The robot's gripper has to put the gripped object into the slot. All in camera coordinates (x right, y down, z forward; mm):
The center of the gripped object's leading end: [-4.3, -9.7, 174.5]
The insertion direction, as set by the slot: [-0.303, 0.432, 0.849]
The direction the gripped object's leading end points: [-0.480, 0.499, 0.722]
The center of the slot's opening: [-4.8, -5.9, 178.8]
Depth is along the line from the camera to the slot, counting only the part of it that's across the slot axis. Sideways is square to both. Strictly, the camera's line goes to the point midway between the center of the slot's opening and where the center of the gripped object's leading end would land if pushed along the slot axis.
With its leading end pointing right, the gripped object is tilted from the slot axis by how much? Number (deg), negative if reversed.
-7

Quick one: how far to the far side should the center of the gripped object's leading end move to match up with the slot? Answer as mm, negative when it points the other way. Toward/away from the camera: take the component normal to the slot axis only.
-0.8

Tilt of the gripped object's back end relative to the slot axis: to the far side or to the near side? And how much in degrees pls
Far side, 11°

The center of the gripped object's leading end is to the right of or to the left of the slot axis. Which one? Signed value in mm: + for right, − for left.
-1.7
